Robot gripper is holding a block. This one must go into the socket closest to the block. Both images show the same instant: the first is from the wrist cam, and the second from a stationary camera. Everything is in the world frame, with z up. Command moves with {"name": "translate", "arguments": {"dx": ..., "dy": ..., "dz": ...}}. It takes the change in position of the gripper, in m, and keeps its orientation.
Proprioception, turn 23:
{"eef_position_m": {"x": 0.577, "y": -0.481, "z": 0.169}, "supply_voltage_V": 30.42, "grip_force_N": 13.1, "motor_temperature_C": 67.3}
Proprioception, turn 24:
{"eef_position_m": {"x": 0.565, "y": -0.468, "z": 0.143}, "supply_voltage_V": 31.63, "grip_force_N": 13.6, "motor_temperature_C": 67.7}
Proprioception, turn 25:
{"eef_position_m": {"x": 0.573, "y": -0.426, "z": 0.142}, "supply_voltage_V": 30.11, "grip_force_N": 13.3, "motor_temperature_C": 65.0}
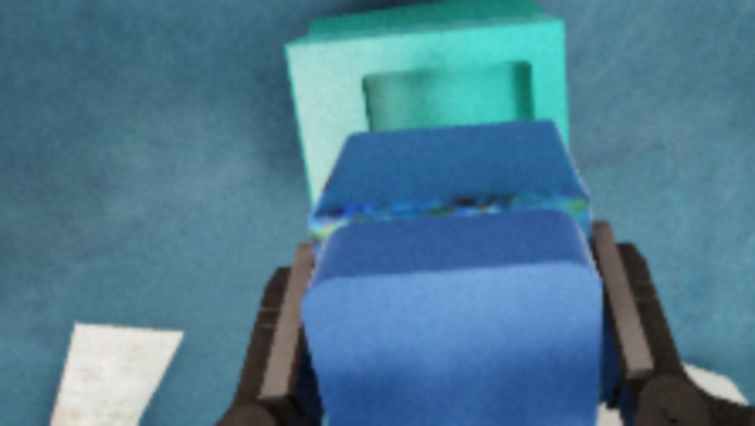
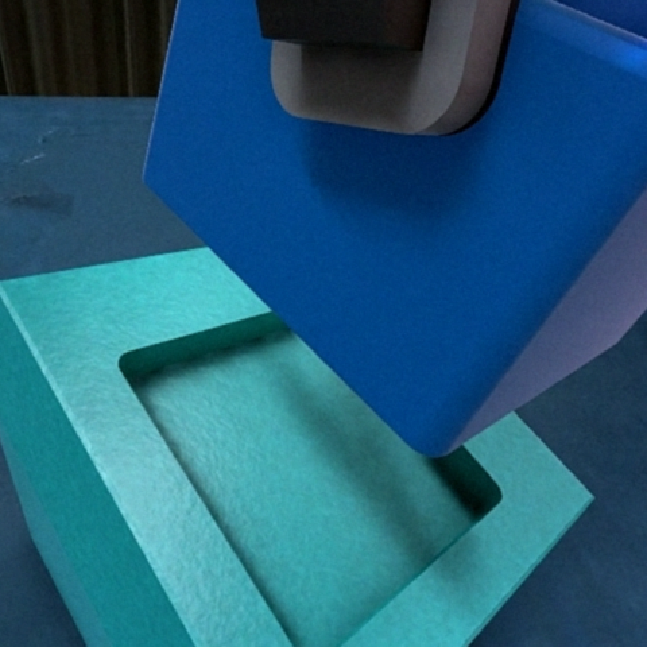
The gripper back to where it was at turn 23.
{"name": "translate", "arguments": {"dx": 0.004, "dy": -0.055, "dz": 0.027}}
